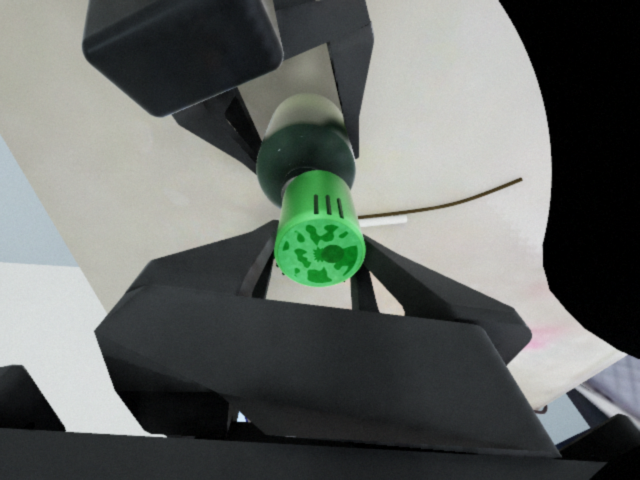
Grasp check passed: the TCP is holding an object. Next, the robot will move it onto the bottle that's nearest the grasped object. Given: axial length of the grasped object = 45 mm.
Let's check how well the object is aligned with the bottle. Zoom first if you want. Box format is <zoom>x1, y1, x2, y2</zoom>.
<zoom>250, 150, 410, 310</zoom>
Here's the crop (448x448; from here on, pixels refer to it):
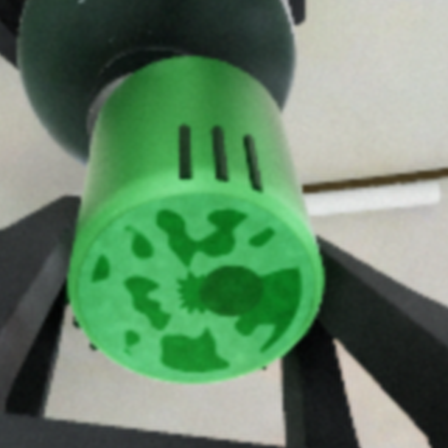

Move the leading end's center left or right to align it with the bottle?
Left

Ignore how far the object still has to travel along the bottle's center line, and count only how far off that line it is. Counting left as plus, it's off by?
-6.8 mm

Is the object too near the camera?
No

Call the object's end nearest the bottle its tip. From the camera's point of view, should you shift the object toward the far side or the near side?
The near side

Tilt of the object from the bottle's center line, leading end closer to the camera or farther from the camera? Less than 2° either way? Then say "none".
Farther

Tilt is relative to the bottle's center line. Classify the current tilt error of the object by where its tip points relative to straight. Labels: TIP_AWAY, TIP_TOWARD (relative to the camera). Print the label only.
TIP_AWAY

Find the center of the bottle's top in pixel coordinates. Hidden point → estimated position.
x=154, y=133

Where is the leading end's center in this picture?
x=189, y=148

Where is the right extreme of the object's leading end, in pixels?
x=285, y=150

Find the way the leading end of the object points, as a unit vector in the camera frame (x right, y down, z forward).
[-0.03, -0.57, 0.82]

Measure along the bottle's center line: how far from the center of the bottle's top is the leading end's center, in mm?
2.6 mm

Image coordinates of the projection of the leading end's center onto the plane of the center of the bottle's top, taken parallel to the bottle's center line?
x=189, y=141

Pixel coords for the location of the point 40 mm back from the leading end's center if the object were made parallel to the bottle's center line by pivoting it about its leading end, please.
x=192, y=291
